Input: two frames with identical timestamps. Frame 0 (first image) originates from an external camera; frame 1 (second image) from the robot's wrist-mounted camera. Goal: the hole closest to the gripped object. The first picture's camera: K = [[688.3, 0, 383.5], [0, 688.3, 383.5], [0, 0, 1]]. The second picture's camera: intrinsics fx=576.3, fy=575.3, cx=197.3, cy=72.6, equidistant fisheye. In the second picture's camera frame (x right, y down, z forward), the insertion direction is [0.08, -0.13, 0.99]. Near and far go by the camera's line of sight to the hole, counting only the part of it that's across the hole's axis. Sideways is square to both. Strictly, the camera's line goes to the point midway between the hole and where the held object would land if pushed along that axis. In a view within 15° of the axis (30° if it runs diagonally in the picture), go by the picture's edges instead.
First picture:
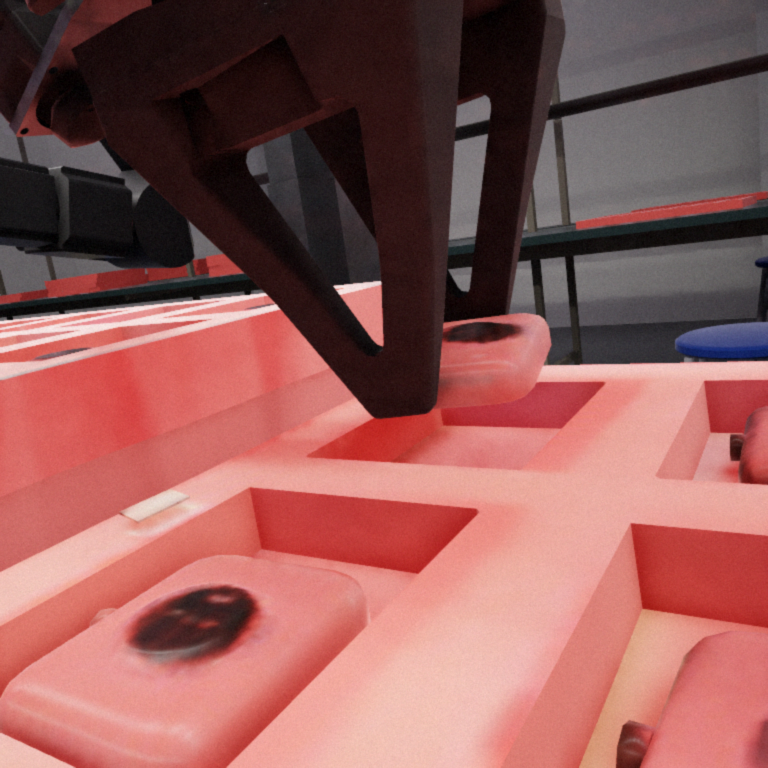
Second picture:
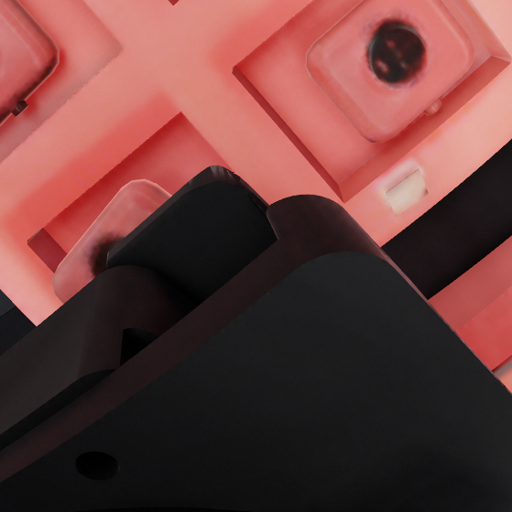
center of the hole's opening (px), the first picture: (467, 416)
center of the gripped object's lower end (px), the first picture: (468, 376)
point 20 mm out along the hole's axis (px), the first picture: (457, 330)
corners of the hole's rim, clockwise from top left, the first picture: (302, 457), (435, 383), (608, 381), (521, 470)
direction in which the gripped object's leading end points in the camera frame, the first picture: [0.21, 0.94, 0.29]
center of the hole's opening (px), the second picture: (155, 244)
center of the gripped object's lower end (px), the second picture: (142, 264)
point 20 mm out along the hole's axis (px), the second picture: (142, 277)
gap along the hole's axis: 8.7 mm
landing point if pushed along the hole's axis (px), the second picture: (147, 250)
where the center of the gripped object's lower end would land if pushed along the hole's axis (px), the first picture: (472, 412)

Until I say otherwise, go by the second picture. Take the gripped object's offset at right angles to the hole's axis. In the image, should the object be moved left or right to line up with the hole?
Right

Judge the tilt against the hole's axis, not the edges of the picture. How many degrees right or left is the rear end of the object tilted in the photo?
4° right.

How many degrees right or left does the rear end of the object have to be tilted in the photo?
4° left.

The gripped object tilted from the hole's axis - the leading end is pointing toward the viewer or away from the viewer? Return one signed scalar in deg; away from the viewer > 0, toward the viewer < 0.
5

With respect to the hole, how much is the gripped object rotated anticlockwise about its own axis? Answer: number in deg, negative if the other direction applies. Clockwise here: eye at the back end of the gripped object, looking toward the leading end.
10

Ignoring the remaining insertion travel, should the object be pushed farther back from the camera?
No.

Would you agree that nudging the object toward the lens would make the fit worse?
No

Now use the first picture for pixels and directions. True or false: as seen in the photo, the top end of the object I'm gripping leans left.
True

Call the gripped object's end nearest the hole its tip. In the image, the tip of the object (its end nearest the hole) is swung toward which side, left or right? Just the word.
right
